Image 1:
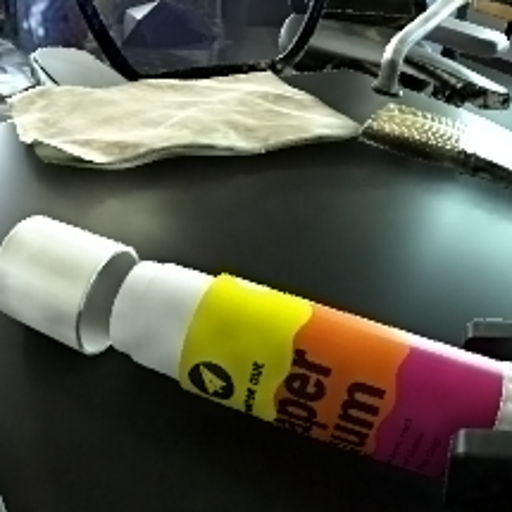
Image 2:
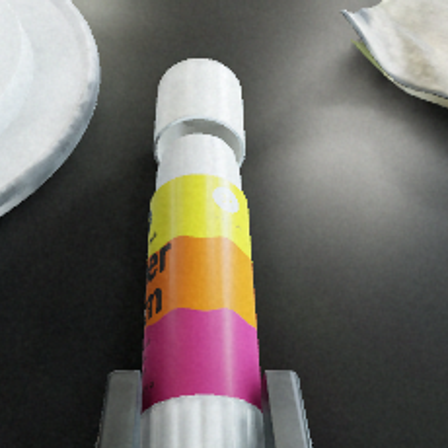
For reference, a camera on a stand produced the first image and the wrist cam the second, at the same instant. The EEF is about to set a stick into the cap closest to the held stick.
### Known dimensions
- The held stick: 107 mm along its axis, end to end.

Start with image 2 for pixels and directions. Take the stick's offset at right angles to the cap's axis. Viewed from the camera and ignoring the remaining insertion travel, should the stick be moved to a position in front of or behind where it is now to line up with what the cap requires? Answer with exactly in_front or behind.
behind
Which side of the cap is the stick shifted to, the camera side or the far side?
The camera side, 2 mm.
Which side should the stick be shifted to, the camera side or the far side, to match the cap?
The far side, 2 mm.
